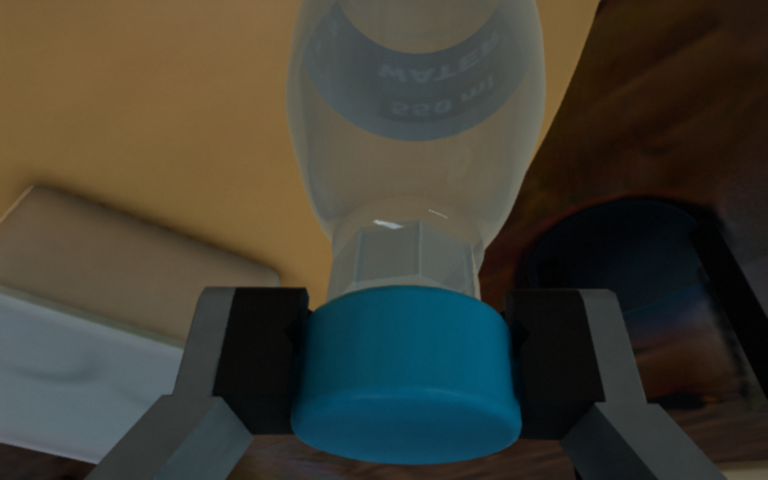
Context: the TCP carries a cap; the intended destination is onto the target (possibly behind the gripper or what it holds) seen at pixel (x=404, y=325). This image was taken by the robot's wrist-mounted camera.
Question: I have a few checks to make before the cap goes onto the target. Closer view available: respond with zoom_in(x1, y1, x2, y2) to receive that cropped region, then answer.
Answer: zoom_in(230, 130, 560, 460)
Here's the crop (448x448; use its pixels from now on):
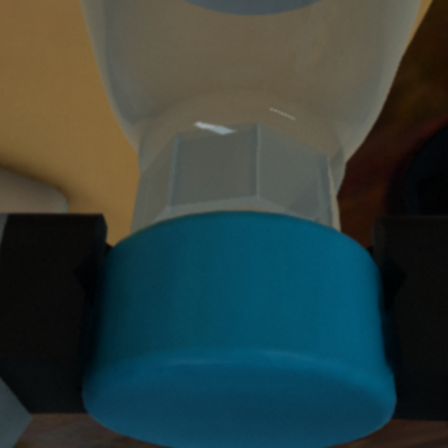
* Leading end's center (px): (238, 279)
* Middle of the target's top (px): (236, 265)
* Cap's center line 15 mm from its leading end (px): (237, 417)
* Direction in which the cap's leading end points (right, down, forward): [0.03, -0.80, 0.60]
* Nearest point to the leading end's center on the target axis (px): (235, 290)
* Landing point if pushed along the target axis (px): (239, 254)
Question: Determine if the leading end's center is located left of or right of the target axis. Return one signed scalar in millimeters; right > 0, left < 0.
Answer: 0.3
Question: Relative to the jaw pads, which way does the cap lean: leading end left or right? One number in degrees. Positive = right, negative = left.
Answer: 0.2
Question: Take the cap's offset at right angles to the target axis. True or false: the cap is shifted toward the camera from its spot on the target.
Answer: True
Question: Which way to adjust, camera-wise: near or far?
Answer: Far.
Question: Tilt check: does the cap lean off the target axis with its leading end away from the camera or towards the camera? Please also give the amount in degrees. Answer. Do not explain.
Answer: Towards, 7.1°
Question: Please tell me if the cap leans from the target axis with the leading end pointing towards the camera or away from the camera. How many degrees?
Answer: Towards, 7.1°
